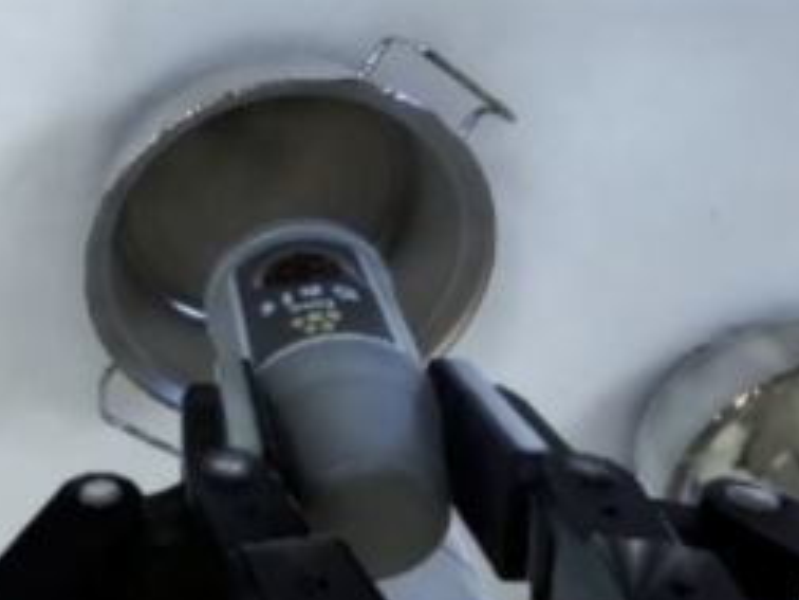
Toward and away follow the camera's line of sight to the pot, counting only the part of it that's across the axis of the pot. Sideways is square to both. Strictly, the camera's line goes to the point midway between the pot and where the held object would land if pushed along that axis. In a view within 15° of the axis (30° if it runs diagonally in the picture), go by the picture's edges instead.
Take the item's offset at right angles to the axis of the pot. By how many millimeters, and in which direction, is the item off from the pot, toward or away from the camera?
4.9 mm away from the camera
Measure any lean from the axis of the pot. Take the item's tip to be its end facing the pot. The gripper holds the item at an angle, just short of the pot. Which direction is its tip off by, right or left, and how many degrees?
Right, 2 degrees
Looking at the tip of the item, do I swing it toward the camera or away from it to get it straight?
Toward
